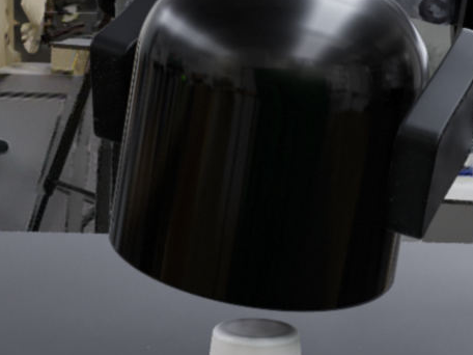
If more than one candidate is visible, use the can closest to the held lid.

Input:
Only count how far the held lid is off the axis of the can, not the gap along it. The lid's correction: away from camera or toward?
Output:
Toward the camera.
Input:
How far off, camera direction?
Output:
9.6 mm too far from the camera.
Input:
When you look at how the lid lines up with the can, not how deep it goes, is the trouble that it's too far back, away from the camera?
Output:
Yes
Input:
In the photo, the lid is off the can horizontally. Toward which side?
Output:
The left side
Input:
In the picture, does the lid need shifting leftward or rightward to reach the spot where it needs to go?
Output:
It needs shifting rightward.
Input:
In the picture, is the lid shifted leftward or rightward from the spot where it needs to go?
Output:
It's shifted leftward.
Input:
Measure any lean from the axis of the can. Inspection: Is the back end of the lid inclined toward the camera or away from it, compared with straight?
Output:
The back end is inclined 9° toward the camera.
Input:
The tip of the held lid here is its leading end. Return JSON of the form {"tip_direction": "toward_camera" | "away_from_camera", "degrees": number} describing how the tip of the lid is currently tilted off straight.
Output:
{"tip_direction": "away_from_camera", "degrees": 9}
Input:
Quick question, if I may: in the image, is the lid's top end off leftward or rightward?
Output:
It is off 7° rightward.
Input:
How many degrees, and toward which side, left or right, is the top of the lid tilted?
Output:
7 degrees, right
